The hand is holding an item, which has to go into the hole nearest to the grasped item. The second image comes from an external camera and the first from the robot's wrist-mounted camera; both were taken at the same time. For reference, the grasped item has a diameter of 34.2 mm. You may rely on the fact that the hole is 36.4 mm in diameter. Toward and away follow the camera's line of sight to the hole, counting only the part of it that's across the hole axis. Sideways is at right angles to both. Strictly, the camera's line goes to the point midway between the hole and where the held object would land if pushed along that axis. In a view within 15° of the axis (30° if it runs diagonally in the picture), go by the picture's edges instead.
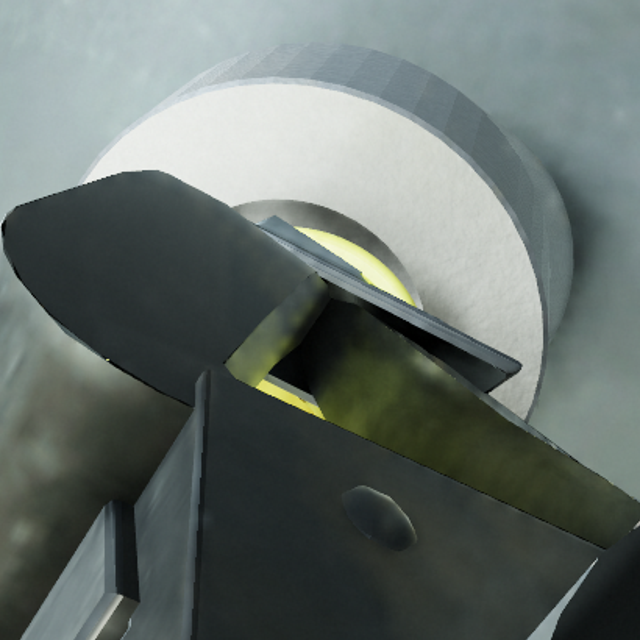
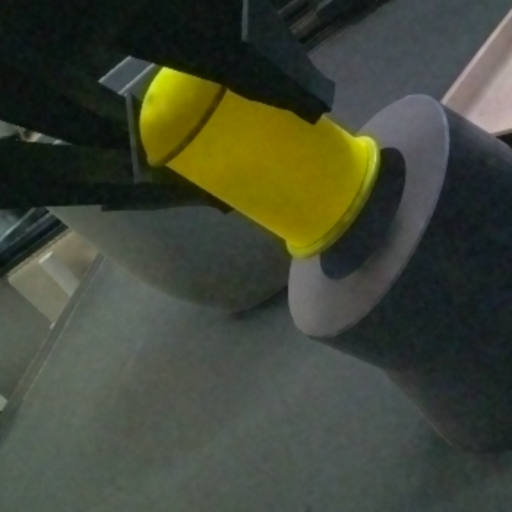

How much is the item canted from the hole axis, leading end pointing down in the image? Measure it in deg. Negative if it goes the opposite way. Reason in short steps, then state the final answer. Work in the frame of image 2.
Leading end at x=334, y=198
30 mm back along its center line: x=232, y=130
If it were straight, that would be at x=225, y=141
The difference has a component of 13.6 px up in the image
At about 4.42 px/mm, that's 13.6 / 4.42 = 3.1 mm
Its rear end leans asin(3.1 / 30) = 6° that way, so its leading end points down in the image
=> 6
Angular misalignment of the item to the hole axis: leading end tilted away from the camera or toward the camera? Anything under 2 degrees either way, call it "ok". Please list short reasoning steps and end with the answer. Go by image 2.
If it were straight, the item would be seen about 67° from end-on
It's seen about 67° from end-on
Its rear end leans 67 - 67 = 0°
=> ok
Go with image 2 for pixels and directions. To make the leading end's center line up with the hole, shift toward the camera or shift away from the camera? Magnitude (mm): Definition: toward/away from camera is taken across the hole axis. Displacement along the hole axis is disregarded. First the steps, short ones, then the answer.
Image 2: leading end at x=334, y=198, hole at x=360, y=212
Image 1: leading end at x=294, y=360, hole at x=287, y=331
Let g be the gap along the axis, d the offset away from image 2's camera, and s the offset downward in image 2
s ≈ 0.0 mm
In image 2 it looks 7.2 mm out along the axis: 0.91 g + 0.41 d = 7.2
In image 1 it looks 2.4 mm across the axis (right is positive): -0.83 d + 0.56 s = 2.4
Solving: g = 9.2 mm, d = -2.9 mm
=> away, 2.9 mm
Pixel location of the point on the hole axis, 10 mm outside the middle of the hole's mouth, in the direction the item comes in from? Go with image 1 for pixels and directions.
x=270, y=364
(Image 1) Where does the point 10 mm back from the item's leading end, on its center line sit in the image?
x=275, y=389
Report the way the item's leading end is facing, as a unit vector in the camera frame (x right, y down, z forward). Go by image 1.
[0.21, -0.28, 0.94]
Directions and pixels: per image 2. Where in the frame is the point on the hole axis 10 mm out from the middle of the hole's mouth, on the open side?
x=327, y=195
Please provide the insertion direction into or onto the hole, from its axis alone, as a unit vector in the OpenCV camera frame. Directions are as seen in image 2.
[0.77, 0.41, 0.49]
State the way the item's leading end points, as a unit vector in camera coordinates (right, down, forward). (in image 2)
[0.72, 0.50, 0.49]
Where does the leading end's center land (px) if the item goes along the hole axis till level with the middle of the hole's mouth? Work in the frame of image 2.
x=365, y=214
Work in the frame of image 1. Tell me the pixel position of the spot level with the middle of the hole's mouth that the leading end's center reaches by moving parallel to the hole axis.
x=309, y=329
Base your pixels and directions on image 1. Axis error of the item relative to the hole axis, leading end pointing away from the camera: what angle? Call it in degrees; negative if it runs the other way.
5
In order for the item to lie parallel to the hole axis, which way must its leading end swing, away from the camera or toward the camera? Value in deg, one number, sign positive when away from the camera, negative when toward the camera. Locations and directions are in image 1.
-5
